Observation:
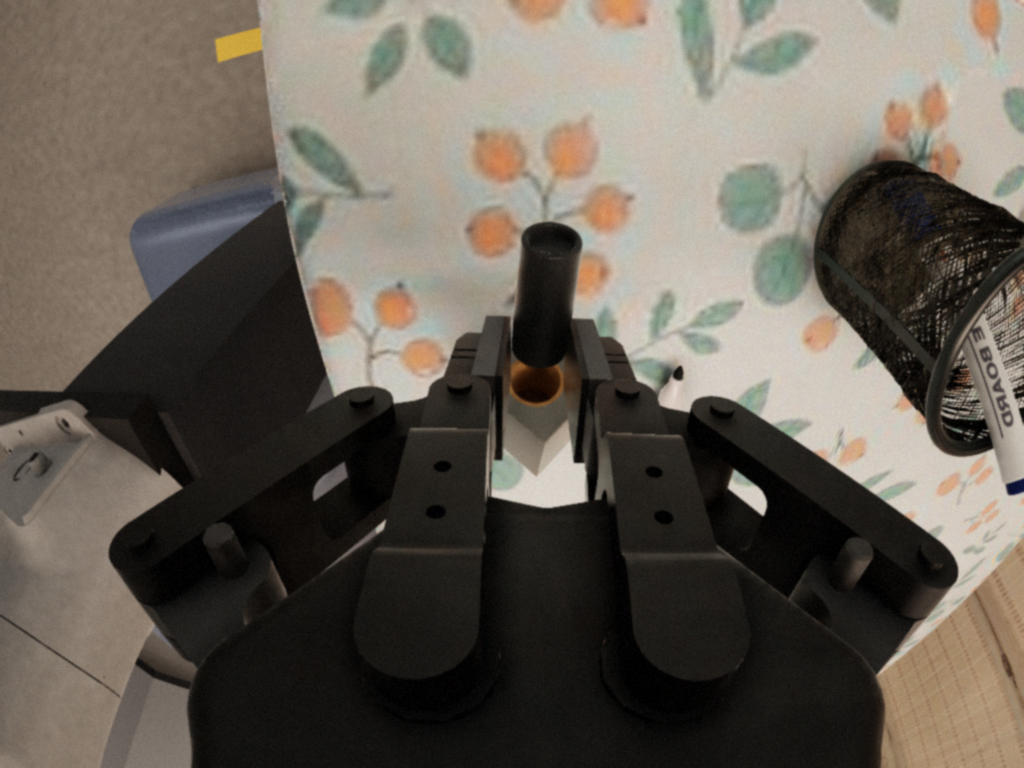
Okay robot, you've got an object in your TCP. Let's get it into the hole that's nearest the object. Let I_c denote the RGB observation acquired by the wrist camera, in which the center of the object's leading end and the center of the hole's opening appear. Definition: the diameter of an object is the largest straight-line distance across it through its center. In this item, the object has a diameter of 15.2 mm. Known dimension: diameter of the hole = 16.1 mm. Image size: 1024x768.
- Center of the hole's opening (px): (535, 380)
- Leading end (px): (539, 347)
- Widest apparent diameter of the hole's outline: 50 px
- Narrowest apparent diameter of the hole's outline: 44 px
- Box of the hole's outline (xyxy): [510, 358, 560, 402]
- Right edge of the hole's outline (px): (560, 383)
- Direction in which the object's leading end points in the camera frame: [-0.04, 0.60, 0.80]
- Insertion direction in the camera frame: [-0.02, 0.45, 0.89]
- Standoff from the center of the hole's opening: 23 mm
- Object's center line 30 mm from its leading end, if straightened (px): (548, 279)
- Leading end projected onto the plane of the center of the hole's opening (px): (533, 385)
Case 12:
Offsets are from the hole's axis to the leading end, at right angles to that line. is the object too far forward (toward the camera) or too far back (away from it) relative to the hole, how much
too far forward, 2 mm
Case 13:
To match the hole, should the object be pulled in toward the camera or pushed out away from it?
Pushed out
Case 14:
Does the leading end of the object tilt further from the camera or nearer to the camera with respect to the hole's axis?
Nearer
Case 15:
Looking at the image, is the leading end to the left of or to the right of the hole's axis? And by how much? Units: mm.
0 mm
